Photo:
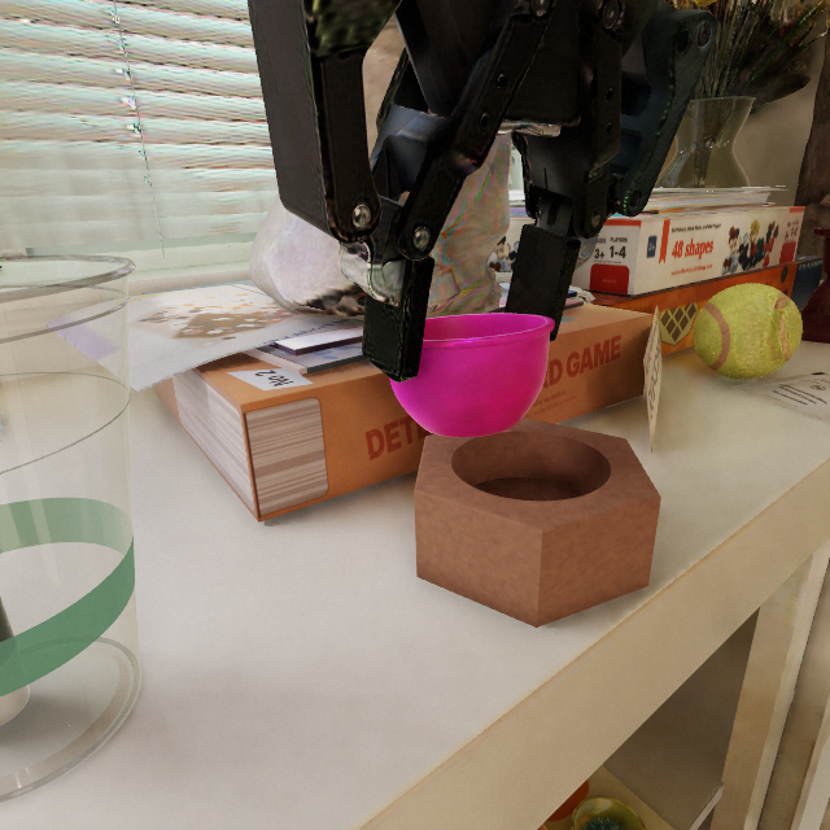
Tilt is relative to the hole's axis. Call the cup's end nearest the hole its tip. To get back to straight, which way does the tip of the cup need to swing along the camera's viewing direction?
Away from the camera
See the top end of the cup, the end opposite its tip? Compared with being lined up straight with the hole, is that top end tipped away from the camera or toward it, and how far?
Away from the camera, 4.2 degrees.
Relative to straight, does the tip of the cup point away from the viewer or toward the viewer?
toward
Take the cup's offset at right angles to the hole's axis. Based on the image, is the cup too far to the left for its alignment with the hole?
Yes
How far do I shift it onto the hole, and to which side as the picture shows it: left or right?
21.2 mm to the right
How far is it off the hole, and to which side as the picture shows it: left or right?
21.2 mm to the left
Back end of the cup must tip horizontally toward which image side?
Right
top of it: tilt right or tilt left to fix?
right
